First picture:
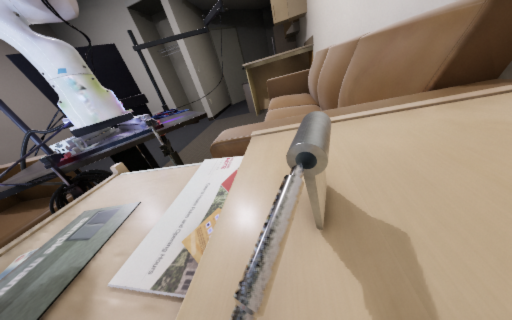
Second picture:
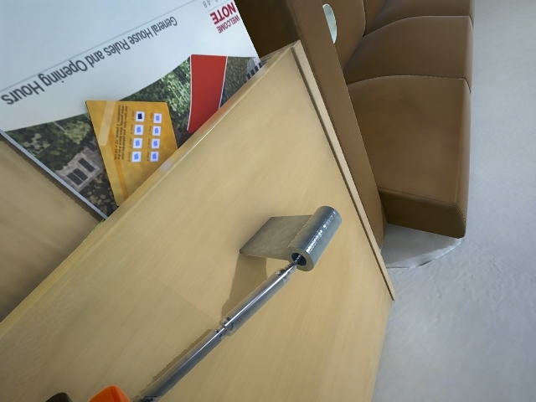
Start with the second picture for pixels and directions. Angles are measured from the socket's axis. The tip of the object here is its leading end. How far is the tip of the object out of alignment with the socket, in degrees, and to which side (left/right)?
10 degrees, right
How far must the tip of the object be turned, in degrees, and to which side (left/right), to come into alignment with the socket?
10 degrees, left
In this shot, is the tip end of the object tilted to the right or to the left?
It's tilted to the right.
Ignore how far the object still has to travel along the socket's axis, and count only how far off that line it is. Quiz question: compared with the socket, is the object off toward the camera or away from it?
Toward it
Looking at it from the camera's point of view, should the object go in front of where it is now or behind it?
behind
